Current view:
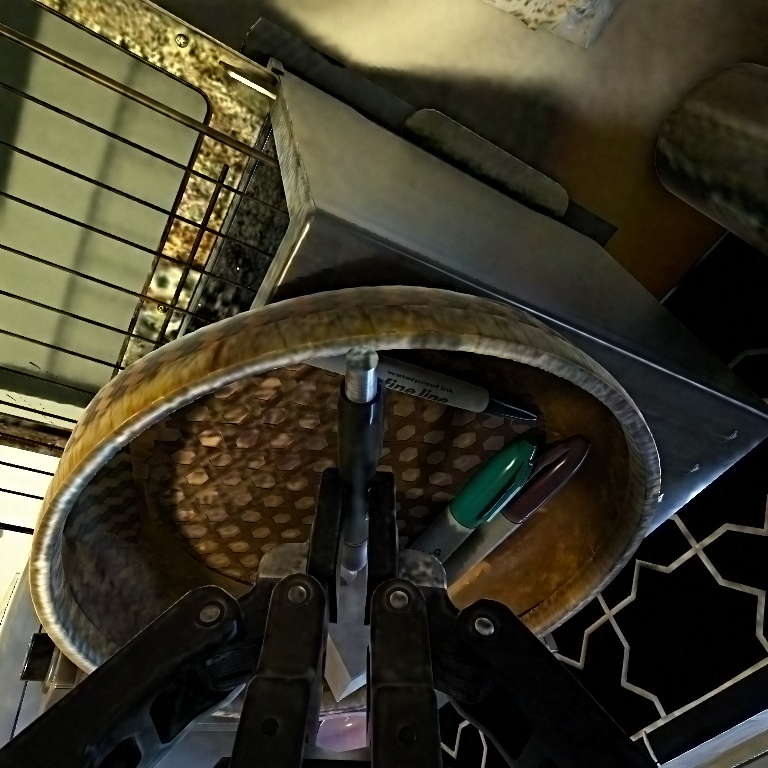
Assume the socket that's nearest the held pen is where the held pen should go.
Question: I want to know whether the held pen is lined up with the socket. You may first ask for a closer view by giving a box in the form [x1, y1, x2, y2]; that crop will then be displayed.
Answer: [290, 510, 400, 620]
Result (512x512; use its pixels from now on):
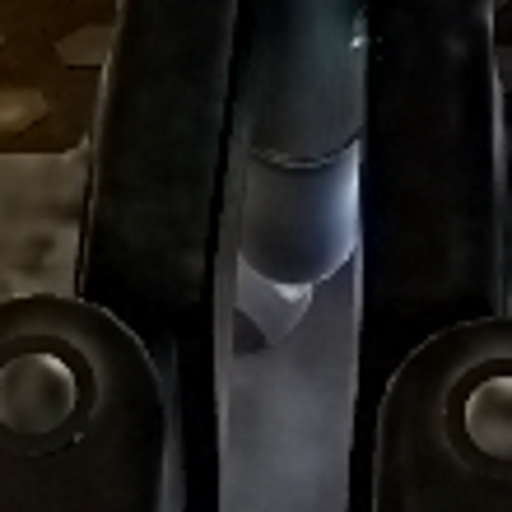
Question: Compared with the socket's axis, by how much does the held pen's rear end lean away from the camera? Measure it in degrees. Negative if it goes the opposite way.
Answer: -3
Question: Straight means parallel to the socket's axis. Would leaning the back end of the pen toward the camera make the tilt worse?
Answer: Yes
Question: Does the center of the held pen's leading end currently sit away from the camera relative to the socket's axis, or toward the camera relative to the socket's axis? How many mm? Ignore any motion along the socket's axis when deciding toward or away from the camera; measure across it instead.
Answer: 3 mm toward
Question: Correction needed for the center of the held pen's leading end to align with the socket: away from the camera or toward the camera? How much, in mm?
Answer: 3 mm away
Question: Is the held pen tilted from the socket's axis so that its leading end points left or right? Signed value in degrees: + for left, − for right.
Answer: -5
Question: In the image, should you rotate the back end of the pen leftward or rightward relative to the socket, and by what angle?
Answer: Rightward, 5°
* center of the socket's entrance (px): x=229, y=268
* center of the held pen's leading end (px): x=291, y=285
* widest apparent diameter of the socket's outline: 173 px
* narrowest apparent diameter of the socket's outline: 171 px
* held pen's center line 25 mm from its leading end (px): x=295, y=193
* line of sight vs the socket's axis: 19°
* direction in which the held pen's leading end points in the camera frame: [-0.06, 0.57, 0.82]
